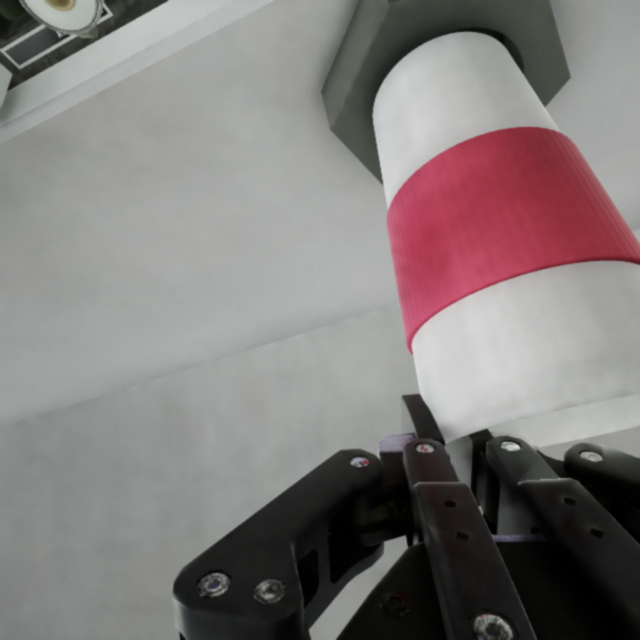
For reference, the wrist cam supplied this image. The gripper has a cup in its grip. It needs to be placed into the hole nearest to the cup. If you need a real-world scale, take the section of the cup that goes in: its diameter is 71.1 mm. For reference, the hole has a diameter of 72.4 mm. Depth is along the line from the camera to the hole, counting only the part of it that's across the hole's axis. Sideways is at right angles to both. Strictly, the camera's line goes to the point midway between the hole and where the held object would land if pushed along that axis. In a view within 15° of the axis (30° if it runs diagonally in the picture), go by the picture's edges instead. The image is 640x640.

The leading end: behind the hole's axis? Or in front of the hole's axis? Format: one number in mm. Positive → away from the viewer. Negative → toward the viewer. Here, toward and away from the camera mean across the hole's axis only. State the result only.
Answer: -7.4
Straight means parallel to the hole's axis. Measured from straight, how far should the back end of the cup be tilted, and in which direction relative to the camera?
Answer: 3°, toward the camera
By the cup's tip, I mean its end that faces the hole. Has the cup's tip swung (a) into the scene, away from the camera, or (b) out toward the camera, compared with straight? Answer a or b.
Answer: b
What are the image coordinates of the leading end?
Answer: (440, 101)
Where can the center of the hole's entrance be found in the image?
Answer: (449, 104)
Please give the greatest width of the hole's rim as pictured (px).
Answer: 164 px
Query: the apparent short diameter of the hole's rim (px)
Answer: 114 px
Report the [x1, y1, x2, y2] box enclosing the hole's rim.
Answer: [377, 27, 524, 162]
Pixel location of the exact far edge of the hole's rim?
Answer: (469, 150)
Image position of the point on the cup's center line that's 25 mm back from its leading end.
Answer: (454, 137)
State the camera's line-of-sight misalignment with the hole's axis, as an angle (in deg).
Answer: 41°
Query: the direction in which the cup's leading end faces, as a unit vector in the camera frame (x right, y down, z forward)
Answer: [-0.14, -0.89, 0.43]
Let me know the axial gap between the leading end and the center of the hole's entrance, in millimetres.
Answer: 3.4 mm
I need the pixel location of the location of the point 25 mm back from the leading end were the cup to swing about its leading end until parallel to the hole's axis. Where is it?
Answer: (455, 134)
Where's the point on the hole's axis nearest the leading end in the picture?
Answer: (450, 108)
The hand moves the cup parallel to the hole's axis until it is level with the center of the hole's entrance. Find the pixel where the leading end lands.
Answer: (439, 96)
